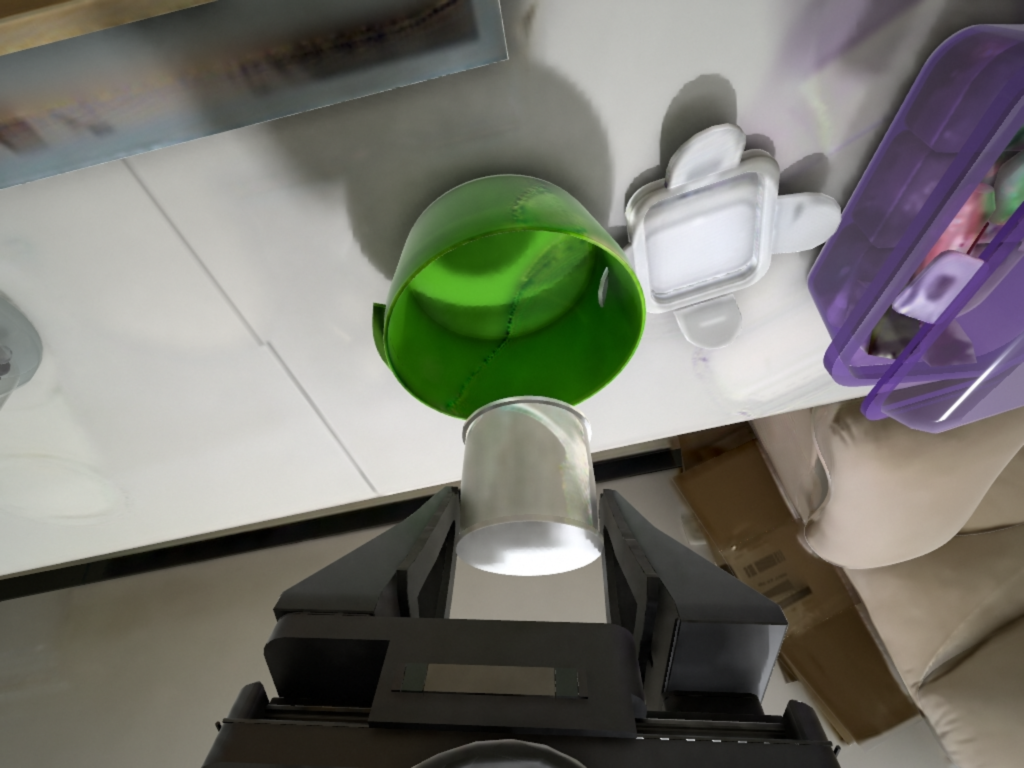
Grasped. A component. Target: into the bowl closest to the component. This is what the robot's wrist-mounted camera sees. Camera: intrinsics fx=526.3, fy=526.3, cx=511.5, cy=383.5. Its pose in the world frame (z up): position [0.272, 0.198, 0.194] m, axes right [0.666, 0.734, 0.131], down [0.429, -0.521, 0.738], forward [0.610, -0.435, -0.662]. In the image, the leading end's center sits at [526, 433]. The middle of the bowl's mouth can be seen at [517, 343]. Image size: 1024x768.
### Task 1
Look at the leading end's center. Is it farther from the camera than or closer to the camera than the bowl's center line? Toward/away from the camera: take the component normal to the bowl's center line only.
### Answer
Farther
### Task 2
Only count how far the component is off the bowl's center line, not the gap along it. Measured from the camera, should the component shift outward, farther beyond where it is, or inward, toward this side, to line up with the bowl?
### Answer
Inward
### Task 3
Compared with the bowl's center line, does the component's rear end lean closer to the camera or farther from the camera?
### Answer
Farther
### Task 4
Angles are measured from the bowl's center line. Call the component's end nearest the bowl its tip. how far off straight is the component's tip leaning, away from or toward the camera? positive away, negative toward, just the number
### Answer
-2.6°
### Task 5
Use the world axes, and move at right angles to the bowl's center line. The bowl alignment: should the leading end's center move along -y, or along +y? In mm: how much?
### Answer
15.7 mm +y
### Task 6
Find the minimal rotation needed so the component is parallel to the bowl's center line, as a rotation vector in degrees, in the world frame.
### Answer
[-8, 2, 0]
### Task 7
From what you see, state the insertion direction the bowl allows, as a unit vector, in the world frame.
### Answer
[0.00, 0.00, -1.00]
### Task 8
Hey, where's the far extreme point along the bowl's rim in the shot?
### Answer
[531, 419]
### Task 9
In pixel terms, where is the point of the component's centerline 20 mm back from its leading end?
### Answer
[527, 480]
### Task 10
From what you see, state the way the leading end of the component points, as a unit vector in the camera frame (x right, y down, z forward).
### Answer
[0.00, -0.79, 0.62]
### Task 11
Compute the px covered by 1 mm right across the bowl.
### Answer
2.6
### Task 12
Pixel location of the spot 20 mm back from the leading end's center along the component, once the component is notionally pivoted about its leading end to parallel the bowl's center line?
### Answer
[534, 478]
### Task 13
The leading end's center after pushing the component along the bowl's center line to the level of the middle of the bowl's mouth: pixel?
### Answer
[517, 384]
